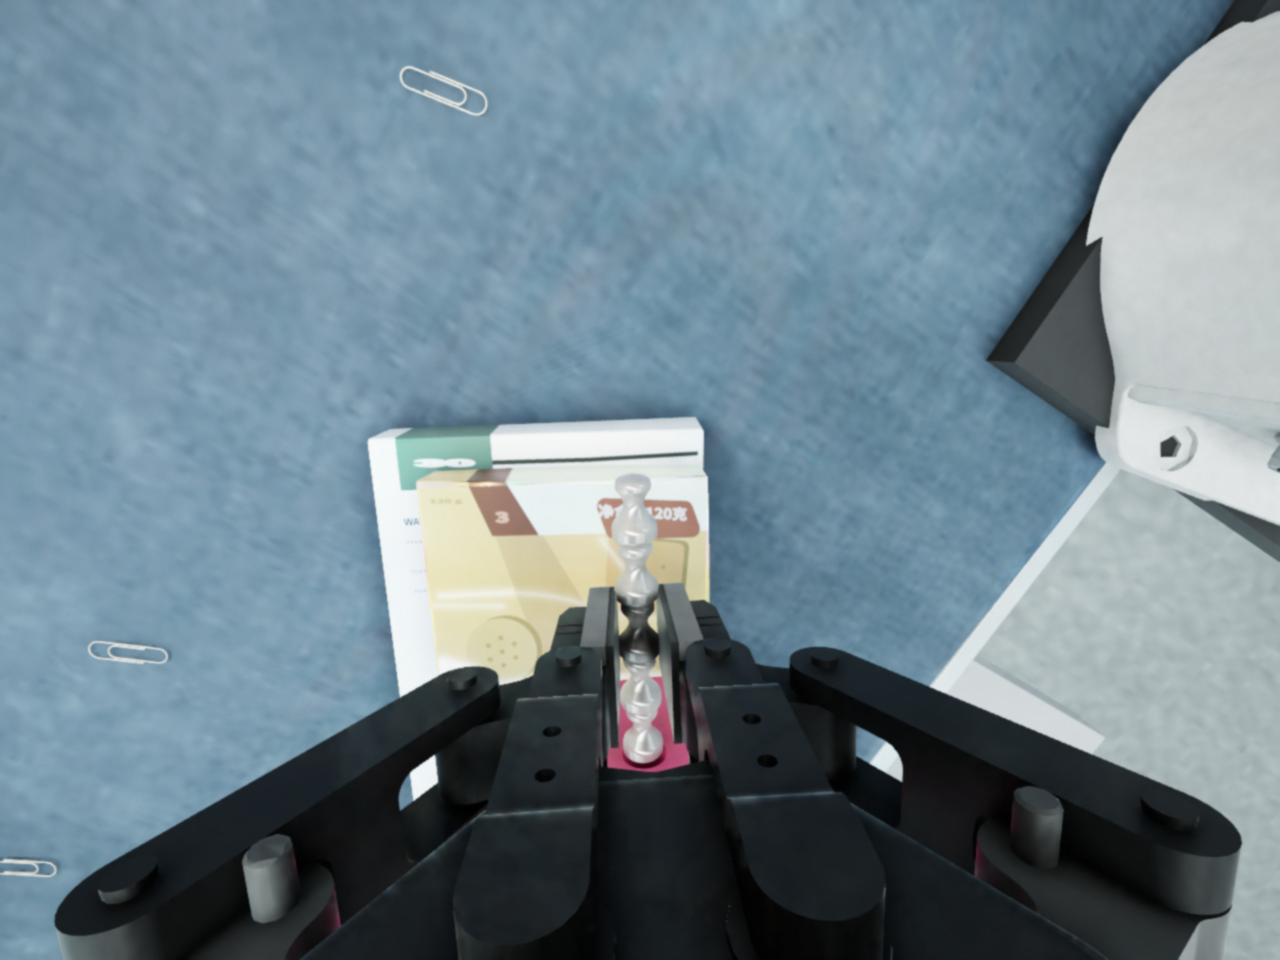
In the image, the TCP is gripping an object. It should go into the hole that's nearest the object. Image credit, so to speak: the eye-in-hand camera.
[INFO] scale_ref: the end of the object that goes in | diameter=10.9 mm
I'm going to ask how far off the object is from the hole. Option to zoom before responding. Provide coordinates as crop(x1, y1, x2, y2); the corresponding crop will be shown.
crop(540, 590, 740, 790)
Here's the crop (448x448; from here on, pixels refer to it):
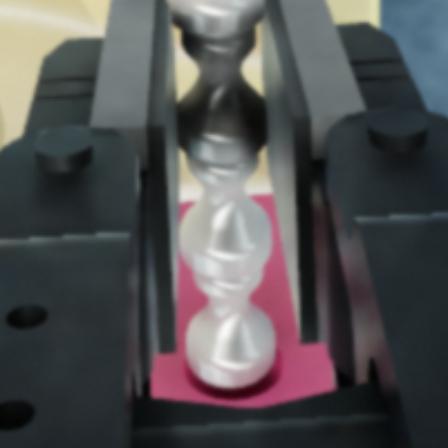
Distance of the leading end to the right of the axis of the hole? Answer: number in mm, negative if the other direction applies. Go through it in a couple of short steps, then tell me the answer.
Leading end at (231, 358), hole at (233, 365)
Gap along the axis ≈ 0.8 mm
Pushed straight in, it lands at (231, 363)
Its miss has a component of 2.0 px to the left
Scale that way ≈ 8.14 px/mm
Offset = 2.0 / 8.14 = 0.2 mm
So: -0.2
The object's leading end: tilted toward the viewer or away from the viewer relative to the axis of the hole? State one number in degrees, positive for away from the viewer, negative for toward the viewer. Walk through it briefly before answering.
If it were straight, the object would be seen about 52° from end-on
It's seen about 46° from end-on
Its back end leans 52 - 46 = 6° toward the viewer, so its leading end points away from the viewer
So: 6
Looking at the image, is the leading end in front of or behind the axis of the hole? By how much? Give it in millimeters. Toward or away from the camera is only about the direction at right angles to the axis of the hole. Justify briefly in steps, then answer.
Leading end at (231, 358), hole at (233, 365)
Gap along the axis ≈ 0.8 mm
Pushed straight in, it lands at (231, 363)
Its miss has a component of 1.3 px away from the viewer
Scale that way ≈ 5.46 px/mm
Offset = 1.3 / 5.46 = 0.2 mm
So: Behind, 0.2 mm
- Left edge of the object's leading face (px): (187, 360)
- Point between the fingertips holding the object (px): (221, 95)
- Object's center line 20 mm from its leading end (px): (226, 224)
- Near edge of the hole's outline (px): (234, 400)
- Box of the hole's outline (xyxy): [183, 332, 283, 400]
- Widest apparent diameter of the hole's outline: 101 px
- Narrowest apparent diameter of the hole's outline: 67 px
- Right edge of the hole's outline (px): (284, 363)
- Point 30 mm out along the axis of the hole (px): (225, 144)
